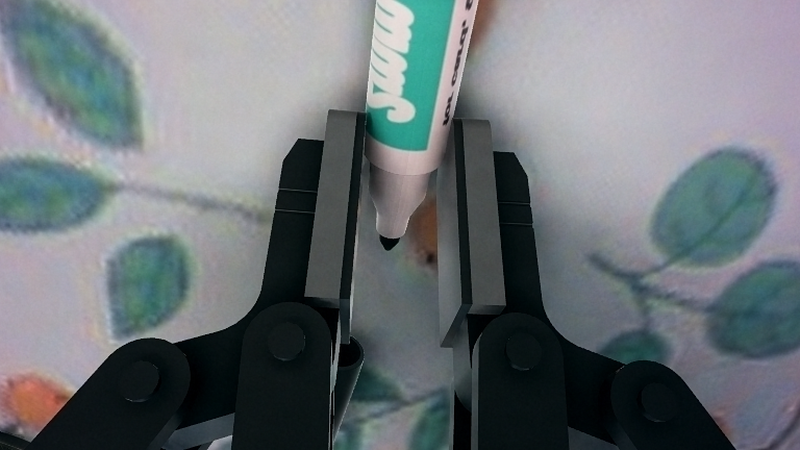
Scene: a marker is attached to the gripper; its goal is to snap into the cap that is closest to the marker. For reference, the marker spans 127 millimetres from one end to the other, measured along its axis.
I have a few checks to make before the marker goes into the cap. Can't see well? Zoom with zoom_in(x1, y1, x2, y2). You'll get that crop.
zoom_in(250, 110, 560, 420)
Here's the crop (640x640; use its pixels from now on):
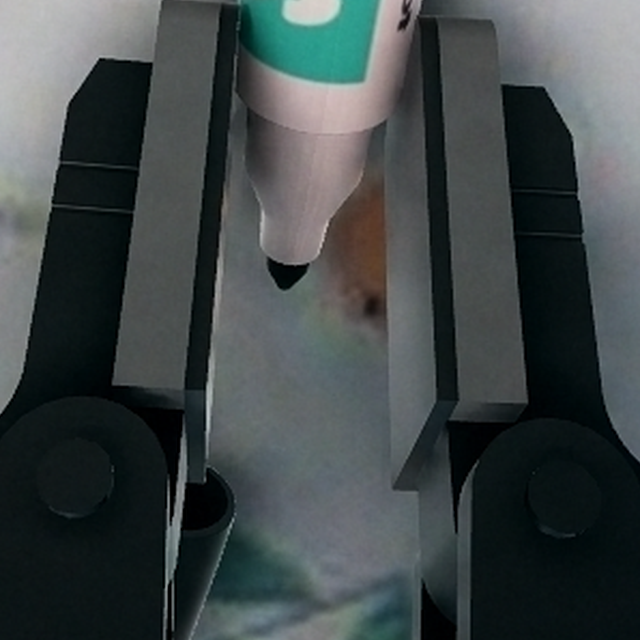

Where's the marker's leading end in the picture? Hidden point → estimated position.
[284, 285]

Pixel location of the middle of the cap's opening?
[177, 493]

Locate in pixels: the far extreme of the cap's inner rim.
[187, 461]

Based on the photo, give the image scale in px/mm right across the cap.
8.1

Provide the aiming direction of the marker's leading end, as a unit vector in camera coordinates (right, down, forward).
[-0.13, 0.74, 0.66]

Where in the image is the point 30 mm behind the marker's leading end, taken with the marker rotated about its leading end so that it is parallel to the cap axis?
[367, 28]

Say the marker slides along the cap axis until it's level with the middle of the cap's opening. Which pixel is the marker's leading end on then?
[210, 515]

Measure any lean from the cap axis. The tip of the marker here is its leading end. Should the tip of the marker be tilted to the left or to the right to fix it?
The tip should be tilted to the left.

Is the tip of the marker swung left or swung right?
It's swung right.

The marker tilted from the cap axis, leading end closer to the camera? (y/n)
no

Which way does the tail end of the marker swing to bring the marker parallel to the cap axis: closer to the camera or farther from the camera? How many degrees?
farther, 15 degrees

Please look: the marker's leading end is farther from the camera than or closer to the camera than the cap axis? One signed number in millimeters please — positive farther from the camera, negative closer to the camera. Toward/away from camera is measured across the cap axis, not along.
-2.2
